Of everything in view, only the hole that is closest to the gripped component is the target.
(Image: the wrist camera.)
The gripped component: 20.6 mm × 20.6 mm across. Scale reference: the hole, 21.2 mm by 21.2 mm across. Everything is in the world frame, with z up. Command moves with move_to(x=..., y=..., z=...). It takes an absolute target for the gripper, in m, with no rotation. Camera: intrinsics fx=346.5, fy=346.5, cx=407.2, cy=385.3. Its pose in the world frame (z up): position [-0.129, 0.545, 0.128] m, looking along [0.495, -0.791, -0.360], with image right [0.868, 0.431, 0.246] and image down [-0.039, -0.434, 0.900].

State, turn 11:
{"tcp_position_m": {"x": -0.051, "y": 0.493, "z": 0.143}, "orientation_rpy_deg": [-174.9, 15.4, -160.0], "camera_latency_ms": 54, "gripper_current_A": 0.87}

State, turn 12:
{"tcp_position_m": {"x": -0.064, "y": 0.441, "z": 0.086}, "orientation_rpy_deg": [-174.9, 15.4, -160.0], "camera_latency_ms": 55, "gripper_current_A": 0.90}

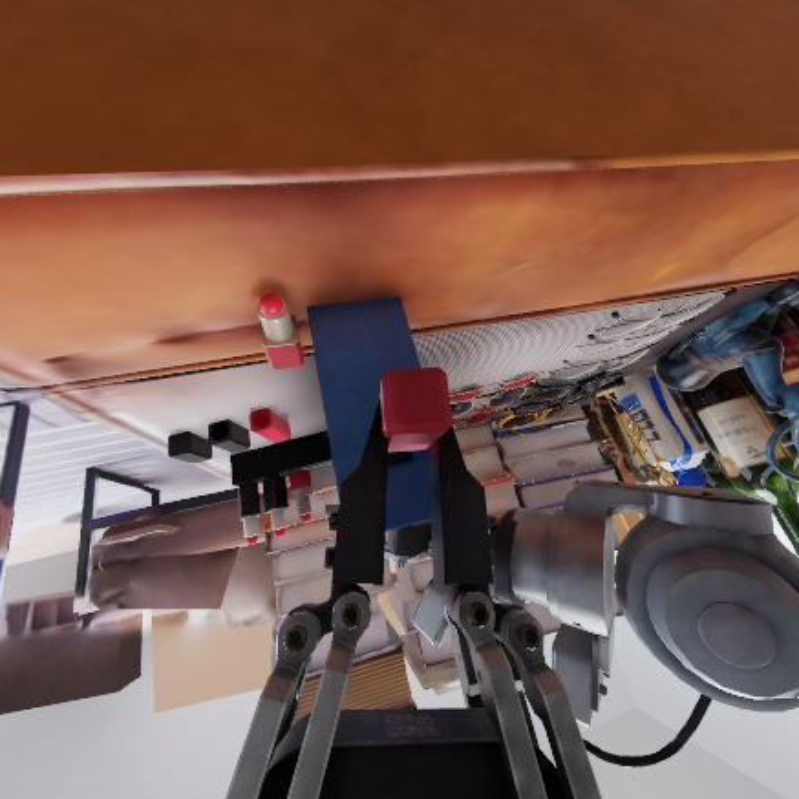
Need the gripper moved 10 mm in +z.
move_to(x=-0.064, y=0.441, z=0.096)
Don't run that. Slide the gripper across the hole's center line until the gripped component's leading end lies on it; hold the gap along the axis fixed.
move_to(x=-0.064, y=0.441, z=0.086)
